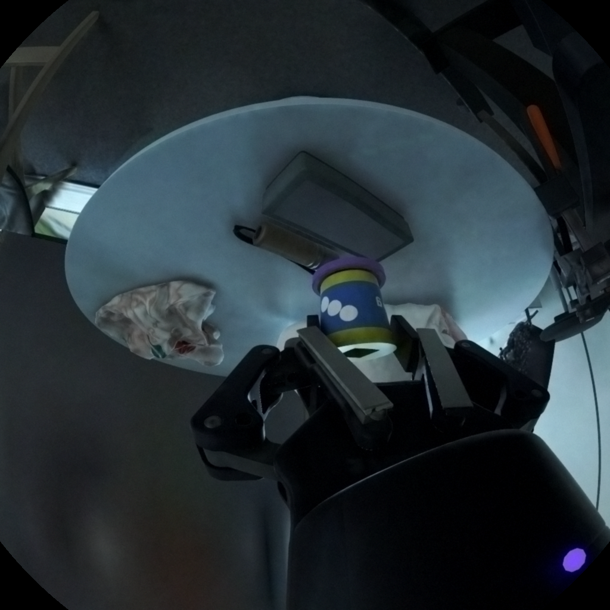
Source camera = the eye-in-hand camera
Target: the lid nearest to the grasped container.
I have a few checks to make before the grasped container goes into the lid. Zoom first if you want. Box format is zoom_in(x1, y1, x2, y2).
zoom_in(250, 230, 390, 370)
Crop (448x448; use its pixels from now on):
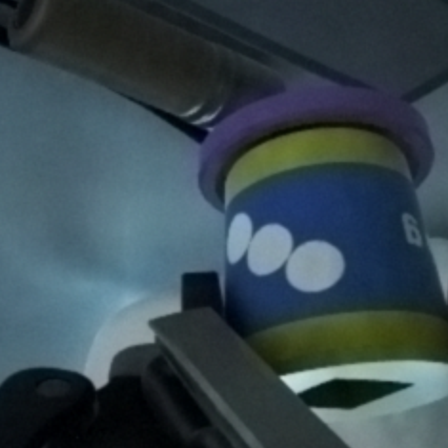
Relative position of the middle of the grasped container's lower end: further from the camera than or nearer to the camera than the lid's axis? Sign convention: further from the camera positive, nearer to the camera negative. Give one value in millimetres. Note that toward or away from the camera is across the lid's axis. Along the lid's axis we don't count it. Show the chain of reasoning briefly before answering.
Leading end at (315, 173), lid at (317, 177)
Gap along the axis ≈ 2.2 mm
Pushed straight in, it lands at (314, 164)
Its miss has a component of 13.2 px nearer to the camera
Scale that way ≈ 2.32 px/mm
Offset = 13.2 / 2.32 = 5.7 mm
Answer: -5.7
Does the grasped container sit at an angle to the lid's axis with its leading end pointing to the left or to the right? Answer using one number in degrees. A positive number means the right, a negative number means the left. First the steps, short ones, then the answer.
Leading end at (315, 173)
30 mm back along its center line: (333, 310)
If it were straight, that would be at (331, 309)
The difference has a component of 1.6 px to the right
At about 5.16 px/mm, that's 1.6 / 5.16 = 0.3 mm
Its back end leans asin(0.3 / 30) = 1° that way, so its leading end points to the left
Answer: -1
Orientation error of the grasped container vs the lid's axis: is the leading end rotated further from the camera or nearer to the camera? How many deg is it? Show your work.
Leading end at (315, 173)
30 mm back along its center line: (333, 310)
If it were straight, that would be at (331, 309)
The difference has a component of 1.4 px further from the camera
At about 1.77 px/mm, that's 1.4 / 1.77 = 0.8 mm
Its back end leans asin(0.8 / 30) = 2° that way, so its leading end points nearer to the camera
Answer: 2° nearer
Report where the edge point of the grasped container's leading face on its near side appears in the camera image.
(309, 126)
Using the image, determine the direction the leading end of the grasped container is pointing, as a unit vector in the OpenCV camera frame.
[-0.05, -0.91, 0.41]
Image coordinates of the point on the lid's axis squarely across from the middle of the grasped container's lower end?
(318, 186)
